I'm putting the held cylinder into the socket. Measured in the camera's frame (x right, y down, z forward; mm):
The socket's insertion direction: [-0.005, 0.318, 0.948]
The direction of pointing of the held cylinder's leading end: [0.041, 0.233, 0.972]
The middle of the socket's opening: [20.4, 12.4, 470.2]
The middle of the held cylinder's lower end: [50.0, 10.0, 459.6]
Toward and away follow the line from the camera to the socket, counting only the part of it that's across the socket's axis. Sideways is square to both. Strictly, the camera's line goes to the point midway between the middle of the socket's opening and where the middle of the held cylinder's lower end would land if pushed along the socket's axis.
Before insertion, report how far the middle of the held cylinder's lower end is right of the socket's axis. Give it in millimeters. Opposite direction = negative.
+28.8
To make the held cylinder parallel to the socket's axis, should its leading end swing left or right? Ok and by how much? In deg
Left, 1°
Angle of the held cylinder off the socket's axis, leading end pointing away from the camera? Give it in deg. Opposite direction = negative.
+6
